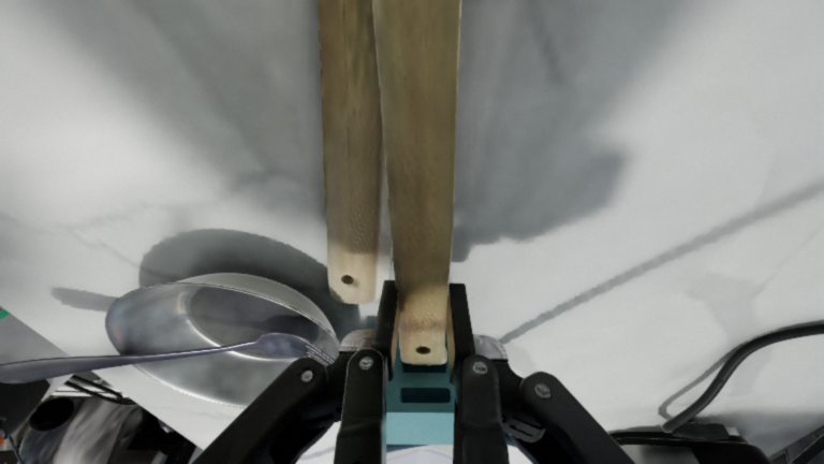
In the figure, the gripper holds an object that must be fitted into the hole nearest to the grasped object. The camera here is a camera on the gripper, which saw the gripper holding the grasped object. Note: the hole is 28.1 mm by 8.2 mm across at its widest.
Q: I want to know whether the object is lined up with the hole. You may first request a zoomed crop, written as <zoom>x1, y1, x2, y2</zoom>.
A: <zoom>350, 240, 510, 400</zoom>
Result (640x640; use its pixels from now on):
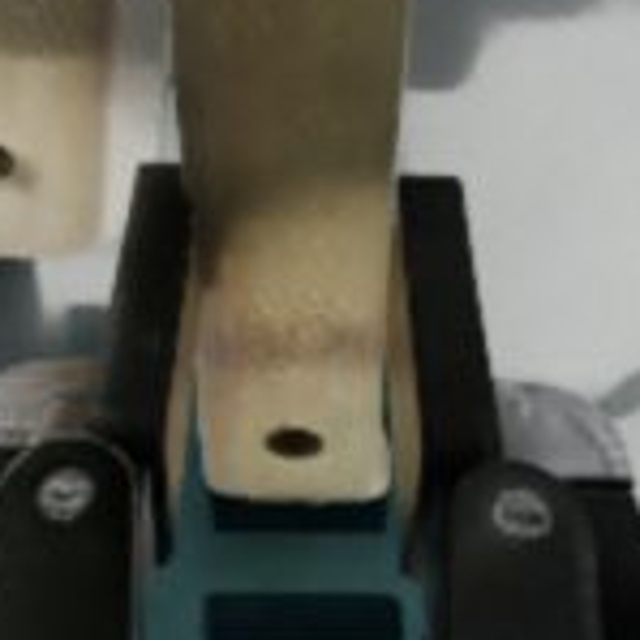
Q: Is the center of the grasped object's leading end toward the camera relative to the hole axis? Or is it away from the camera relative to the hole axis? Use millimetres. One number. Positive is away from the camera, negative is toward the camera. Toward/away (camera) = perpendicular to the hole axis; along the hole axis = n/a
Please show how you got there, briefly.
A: Leading end at [298, 485], hole at [299, 506]
Gap along the axis ≈ 3.0 mm
Pushed straight in, it lands at [298, 495]
Its miss has a component of 10.6 px away from the camera
Scale that way ≈ 6.35 px/mm
Offset = 10.6 / 6.35 = 1.7 mm
Answer: 1.7
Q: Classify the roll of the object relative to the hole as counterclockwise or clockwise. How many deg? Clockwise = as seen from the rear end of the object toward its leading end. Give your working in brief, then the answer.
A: Across its leading end, its midline runs from [237, 483] to [359, 487]
Matched to the hole, that would run from [237, 484] to [358, 485]
So it's rolled about 2° clockwise
Answer: clockwise, 2 degrees
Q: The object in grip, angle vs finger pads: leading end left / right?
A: right
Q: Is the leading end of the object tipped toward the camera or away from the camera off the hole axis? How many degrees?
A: away, 4 degrees
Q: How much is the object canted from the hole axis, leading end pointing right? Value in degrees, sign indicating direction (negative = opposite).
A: 0
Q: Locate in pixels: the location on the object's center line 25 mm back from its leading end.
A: [297, 397]
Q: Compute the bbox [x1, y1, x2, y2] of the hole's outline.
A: [205, 480, 394, 533]
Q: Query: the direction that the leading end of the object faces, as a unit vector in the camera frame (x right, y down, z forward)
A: [0.03, 0.76, 0.65]
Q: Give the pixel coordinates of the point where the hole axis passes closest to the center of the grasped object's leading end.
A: [299, 495]
